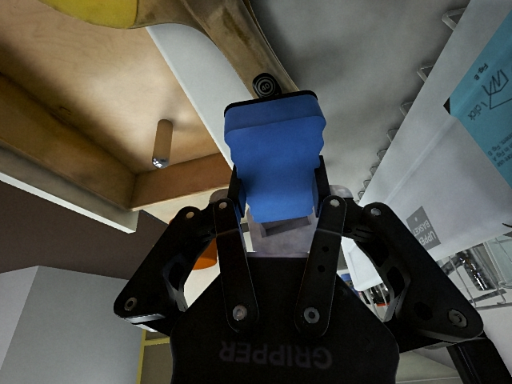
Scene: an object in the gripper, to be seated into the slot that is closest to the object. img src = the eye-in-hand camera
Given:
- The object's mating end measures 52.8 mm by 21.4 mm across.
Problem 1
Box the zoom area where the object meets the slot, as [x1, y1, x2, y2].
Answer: [190, 60, 410, 280]
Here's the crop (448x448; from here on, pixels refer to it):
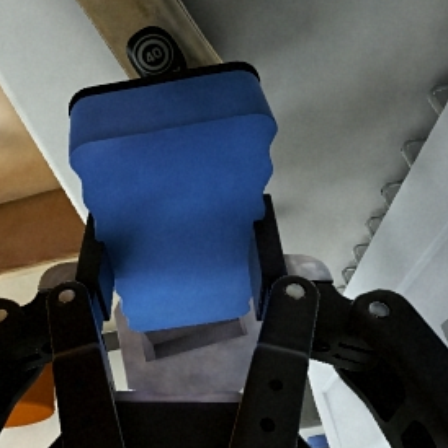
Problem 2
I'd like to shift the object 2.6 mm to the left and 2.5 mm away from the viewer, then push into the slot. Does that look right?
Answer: Not yet. Tilt the object's rear end 7.9° to the left and 2.9° toward the viewer, pivoting on its leading end. Twist it 5.1° anticlockwise, as seen from its rear end. Then make that move, and guide it straight in.
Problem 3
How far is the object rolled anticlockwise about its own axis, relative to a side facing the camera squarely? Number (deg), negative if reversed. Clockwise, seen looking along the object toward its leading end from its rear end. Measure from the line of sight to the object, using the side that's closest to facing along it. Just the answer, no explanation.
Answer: 3.9
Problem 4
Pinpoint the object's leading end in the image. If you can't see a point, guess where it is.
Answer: [186, 304]
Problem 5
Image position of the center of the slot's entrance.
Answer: [191, 328]
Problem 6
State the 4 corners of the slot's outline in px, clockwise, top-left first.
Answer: [137, 324], [235, 295], [248, 334], [146, 362]
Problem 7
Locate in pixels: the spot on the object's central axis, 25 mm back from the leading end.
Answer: [183, 274]
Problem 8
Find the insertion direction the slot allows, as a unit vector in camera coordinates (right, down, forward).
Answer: [0.26, 0.46, 0.85]
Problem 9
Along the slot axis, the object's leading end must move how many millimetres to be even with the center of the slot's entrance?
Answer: 34.8 mm
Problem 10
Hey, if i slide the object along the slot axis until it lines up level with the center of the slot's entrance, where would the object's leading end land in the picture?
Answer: [197, 331]
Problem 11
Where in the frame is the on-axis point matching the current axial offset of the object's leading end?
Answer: [179, 302]
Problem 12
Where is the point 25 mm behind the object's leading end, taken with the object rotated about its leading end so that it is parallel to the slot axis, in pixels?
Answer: [176, 280]
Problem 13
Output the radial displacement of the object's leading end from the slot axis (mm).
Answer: 3.6
